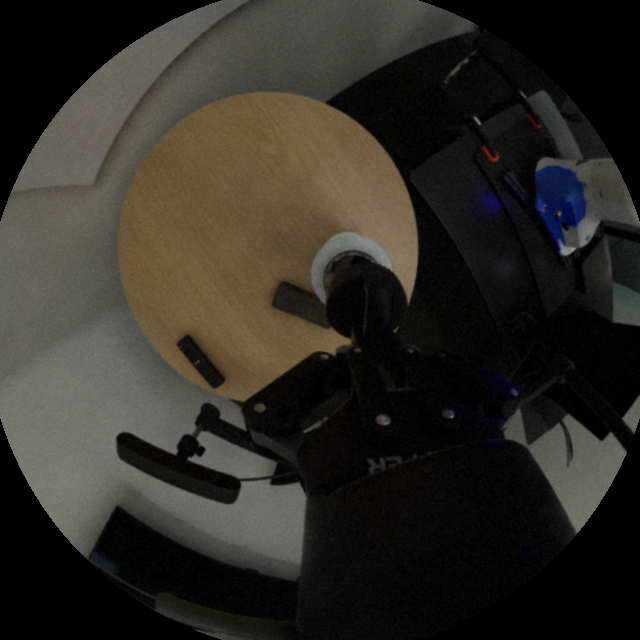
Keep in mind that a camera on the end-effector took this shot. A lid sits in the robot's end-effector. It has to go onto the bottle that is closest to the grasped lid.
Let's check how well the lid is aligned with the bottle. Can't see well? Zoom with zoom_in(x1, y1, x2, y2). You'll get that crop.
zoom_in(270, 210, 450, 390)
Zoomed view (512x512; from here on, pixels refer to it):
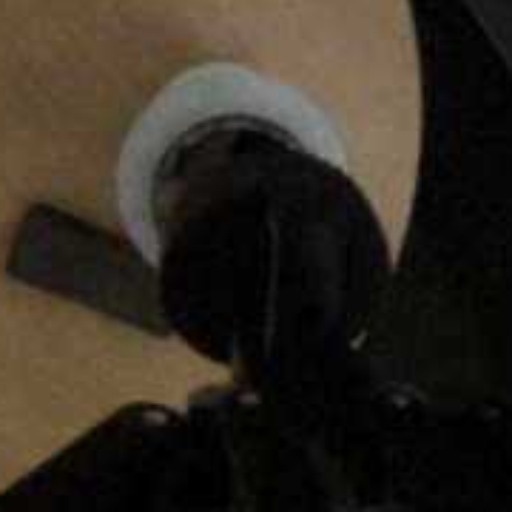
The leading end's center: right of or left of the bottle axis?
right
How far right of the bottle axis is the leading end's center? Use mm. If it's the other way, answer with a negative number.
5.7
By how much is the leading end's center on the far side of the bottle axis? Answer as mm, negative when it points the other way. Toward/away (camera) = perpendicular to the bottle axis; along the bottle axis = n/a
9.3
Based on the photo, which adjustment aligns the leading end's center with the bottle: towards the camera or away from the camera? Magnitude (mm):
9.3 mm towards
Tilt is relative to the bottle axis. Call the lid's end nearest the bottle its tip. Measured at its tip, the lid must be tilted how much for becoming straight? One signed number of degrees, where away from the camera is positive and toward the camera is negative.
+17°
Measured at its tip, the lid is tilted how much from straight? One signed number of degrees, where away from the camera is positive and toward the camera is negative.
-17°
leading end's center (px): [268, 246]
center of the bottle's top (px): [239, 209]
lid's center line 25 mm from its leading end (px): [278, 296]
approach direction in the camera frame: [0.08, -0.39, 0.92]
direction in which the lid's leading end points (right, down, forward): [0.04, -0.64, 0.76]
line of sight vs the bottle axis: 14 degrees
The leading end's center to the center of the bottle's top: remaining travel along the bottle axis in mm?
Can't tell exactly when looking along the axis: probably 2 to 25 mm. A side view would settle it.
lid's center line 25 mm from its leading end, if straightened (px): [277, 272]
